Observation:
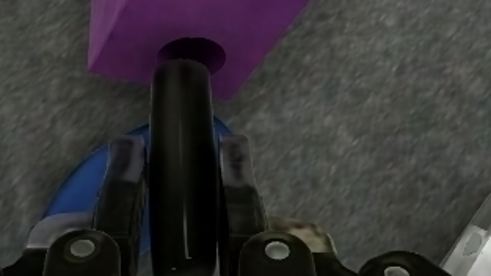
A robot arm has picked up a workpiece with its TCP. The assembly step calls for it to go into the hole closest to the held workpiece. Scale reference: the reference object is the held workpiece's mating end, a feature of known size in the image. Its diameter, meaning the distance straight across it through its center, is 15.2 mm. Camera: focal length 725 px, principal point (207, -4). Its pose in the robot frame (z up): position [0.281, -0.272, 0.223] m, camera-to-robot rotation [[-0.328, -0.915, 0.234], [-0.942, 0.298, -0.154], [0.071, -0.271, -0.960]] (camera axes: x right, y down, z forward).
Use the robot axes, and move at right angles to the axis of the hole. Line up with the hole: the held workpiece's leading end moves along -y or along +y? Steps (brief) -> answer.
Move right ≈ 2.8 mm, along [-0.26, -0.96, 0.05]
Move to the far side ≈ 2.4 mm, along [-0.45, 0.07, -0.89]
y: 2.8 × -0.96 + 2.4 × 0.07 = -2.5 mm
Final answer: -y
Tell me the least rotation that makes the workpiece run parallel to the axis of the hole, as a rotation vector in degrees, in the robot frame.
[2, 5, 2]
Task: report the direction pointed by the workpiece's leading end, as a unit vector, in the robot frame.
[0.88, -0.30, -0.36]
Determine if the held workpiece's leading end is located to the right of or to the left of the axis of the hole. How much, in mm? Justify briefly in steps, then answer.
Leading end at (180, 73), hole at (190, 59)
Gap along the axis ≈ 6.1 mm
Pushed straight in, it lands at (179, 54)
Its miss has a component of 10.9 px left
Scale that way ≈ 3.91 px/mm
Offset = 10.9 / 3.91 = 2.8 mm
Final answer: left, 2.8 mm
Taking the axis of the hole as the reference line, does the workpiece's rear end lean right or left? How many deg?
left, 2 deg
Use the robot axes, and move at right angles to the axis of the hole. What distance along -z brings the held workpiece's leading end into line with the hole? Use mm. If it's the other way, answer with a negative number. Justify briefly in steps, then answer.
Move right ≈ 2.8 mm, along [-0.26, -0.96, 0.05]
Move to the far side ≈ 2.4 mm, along [-0.45, 0.07, -0.89]
z: 2.8 × 0.05 + 2.4 × -0.89 = -2.0 mm
Final answer: +2.0
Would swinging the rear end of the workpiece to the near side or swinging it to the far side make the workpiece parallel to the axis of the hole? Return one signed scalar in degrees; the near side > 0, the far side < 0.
+5
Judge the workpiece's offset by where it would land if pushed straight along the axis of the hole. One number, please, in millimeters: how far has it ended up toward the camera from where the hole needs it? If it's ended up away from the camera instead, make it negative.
+2.4 mm
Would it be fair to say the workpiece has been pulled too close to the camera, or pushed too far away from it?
pulled
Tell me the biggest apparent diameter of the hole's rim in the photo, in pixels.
70 px
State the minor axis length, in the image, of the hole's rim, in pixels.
43 px
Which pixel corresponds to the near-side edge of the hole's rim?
(189, 37)
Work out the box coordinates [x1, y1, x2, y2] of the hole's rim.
[155, 37, 225, 80]
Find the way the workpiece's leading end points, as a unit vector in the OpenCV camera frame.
[-0.03, -0.80, 0.60]
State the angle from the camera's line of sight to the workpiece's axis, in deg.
59 deg
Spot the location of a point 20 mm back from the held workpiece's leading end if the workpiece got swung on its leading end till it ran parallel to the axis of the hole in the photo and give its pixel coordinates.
(184, 143)
